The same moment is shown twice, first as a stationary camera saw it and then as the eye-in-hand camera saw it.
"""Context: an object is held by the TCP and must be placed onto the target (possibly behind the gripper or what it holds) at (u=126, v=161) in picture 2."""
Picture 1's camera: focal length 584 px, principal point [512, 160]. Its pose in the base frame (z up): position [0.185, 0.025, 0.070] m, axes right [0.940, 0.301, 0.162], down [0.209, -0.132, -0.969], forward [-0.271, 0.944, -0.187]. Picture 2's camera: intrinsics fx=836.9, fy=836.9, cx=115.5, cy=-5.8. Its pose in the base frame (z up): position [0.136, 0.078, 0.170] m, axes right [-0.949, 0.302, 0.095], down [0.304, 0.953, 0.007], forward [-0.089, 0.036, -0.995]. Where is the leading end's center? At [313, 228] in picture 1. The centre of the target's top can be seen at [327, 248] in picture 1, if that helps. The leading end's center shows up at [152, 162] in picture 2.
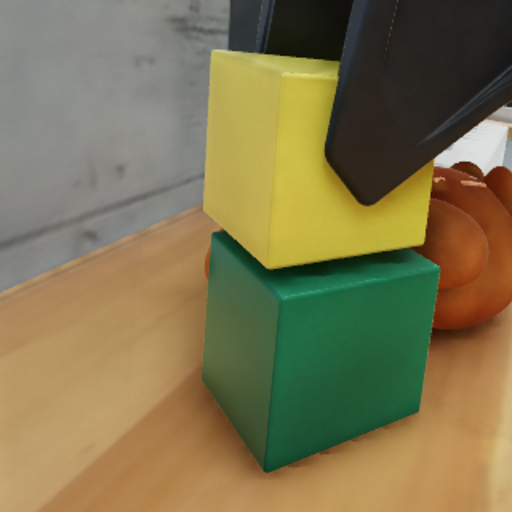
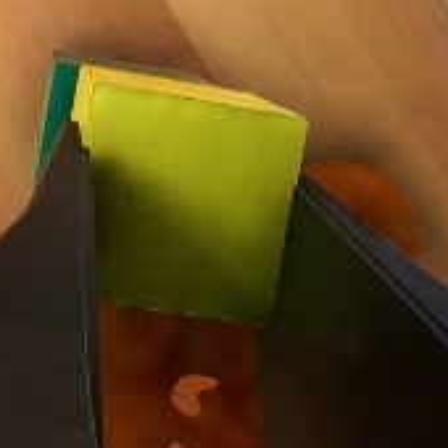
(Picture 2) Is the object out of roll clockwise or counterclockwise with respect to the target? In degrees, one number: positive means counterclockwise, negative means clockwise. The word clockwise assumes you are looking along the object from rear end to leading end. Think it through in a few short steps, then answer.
Across its leading end, its midline runs from [137, 247] to [167, 78]
Matched to the target, that would run from [138, 247] to [166, 78]
So it's rolled about 1° clockwise
=> -1

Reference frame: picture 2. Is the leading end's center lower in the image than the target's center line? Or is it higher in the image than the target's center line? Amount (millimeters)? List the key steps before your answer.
Leading end at [152, 162], target at [126, 161]
Gap along the axis ≈ 2.6 mm
Pushed straight on, it lands at [150, 159]
Its miss has a component of 1.7 px up in the image
Scale that way ≈ 5.92 px/mm
Offset = 1.7 / 5.92 = 0.3 mm
=> higher, 0.3 mm

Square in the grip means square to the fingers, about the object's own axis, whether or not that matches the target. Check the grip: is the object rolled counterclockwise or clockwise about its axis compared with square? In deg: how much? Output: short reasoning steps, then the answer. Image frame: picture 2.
Across its leading end, its midline runs from [137, 247] to [167, 78]
Square in the fingers, that would run from [135, 247] to [169, 79]
So it's rolled about 1° counterclockwise
=> counterclockwise, 1°
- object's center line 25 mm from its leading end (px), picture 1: [325, 90]
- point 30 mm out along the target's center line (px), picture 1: [345, 80]
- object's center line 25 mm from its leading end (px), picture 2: [179, 199]
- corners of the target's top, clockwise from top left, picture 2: [55, 61], [226, 89], [197, 260], [25, 236]
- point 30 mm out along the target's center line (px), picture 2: [151, 208]
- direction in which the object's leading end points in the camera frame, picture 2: [-0.10, 0.00, 0.99]
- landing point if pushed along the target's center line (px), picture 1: [312, 242]

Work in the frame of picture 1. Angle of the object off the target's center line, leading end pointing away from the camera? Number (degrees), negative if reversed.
0

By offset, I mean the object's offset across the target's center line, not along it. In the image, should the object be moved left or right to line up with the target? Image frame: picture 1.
Right

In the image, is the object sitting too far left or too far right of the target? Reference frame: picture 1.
Left
